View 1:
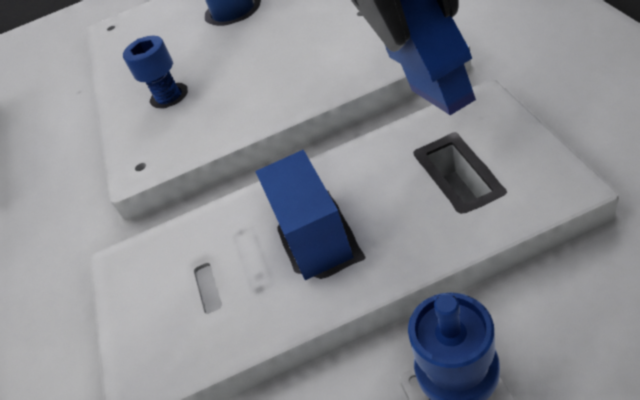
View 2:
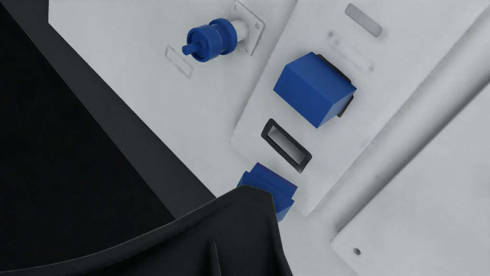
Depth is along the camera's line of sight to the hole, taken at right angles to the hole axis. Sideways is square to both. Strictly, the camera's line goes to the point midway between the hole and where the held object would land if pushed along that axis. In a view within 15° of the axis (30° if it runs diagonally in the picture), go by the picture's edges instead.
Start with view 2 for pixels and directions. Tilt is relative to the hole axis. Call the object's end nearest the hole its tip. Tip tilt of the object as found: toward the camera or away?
As found, the tip is tilted 11° away from the camera.
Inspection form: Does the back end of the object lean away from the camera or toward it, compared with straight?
The back end leans 11° toward the camera.
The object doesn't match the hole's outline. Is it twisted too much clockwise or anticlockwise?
anticlockwise
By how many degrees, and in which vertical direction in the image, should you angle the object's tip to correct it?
12° down
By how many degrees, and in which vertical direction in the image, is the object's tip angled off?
12° up
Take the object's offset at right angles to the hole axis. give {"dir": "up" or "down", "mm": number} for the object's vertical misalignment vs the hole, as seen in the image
{"dir": "down", "mm": 9}
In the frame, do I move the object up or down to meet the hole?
up
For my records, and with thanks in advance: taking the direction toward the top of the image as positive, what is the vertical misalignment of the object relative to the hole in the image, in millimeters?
-9 mm
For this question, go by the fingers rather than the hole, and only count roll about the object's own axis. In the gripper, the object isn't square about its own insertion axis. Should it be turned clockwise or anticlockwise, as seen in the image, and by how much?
clockwise, 6°
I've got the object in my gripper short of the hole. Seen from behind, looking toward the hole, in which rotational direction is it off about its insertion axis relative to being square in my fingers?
Counter-clockwise
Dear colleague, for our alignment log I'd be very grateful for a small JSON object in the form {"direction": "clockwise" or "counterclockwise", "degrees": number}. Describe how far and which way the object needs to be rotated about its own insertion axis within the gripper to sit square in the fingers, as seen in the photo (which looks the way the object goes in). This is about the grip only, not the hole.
{"direction": "clockwise", "degrees": 6}
